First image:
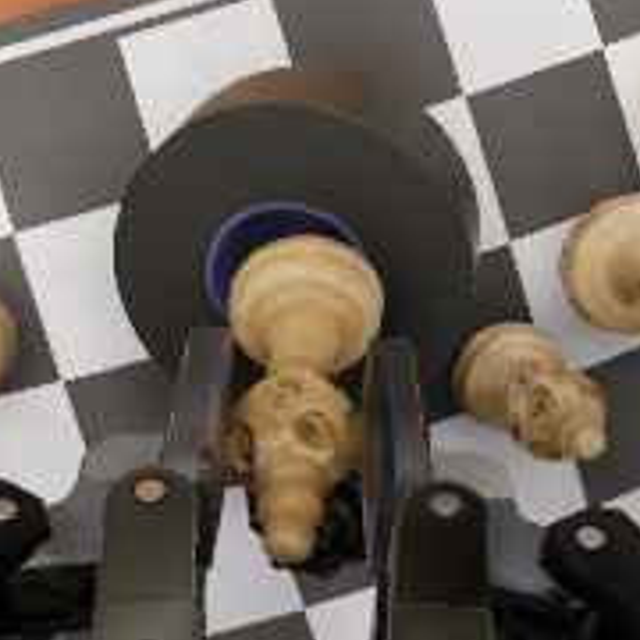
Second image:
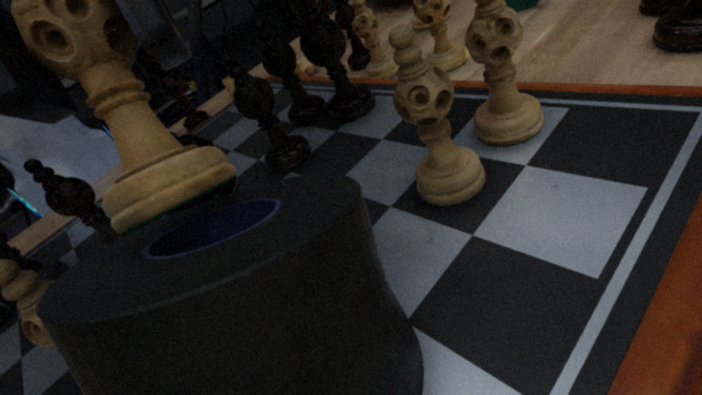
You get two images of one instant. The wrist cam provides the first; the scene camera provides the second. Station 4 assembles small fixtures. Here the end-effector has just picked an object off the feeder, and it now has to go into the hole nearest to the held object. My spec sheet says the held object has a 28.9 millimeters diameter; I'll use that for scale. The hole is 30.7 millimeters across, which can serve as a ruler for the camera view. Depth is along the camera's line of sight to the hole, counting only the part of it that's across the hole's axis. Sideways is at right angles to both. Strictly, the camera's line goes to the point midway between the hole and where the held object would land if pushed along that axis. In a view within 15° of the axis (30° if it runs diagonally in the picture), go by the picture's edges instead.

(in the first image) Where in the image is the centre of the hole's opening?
(287, 278)
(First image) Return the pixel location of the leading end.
(306, 295)
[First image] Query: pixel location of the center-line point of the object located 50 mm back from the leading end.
(296, 472)
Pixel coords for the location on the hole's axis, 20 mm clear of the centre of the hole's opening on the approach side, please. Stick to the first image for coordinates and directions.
(265, 324)
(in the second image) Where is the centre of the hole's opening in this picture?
(215, 224)
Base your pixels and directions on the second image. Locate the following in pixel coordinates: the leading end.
(182, 205)
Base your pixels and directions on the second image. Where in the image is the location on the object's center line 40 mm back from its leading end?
(84, 43)
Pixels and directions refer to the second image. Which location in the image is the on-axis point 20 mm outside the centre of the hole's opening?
(183, 145)
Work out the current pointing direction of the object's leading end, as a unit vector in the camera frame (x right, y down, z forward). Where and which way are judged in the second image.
[0.44, 0.88, 0.19]
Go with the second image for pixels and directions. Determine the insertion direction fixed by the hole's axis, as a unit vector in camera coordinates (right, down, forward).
[0.27, 0.92, 0.28]
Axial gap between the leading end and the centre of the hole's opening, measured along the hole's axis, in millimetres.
7.0 mm
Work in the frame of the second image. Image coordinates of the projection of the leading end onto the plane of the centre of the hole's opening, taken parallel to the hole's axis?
(194, 232)
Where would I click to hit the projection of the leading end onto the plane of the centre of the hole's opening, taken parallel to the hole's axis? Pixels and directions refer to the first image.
(313, 280)
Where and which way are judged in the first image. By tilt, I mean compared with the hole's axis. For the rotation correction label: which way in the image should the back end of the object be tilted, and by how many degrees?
Left, 11°
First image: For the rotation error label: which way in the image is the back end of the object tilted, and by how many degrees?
Right, 11°
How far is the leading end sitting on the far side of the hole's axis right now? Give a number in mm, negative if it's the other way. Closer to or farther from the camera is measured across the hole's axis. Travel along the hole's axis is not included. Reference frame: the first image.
-2.0
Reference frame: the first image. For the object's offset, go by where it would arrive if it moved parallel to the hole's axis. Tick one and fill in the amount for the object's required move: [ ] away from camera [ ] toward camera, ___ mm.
Away from camera, 2.0 mm
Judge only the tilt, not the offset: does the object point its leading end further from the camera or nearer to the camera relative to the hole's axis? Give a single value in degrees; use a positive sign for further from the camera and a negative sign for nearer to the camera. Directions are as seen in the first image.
-4
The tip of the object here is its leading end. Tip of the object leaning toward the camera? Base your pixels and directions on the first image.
Yes
